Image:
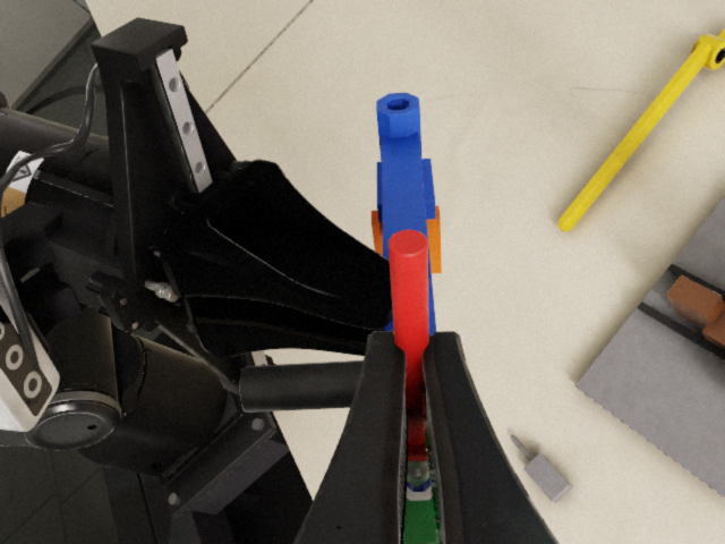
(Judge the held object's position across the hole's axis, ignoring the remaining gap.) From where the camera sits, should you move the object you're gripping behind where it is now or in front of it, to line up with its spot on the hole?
Behind

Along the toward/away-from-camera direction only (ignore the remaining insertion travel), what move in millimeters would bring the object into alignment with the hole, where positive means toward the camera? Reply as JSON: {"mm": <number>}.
{"mm": -1.8}
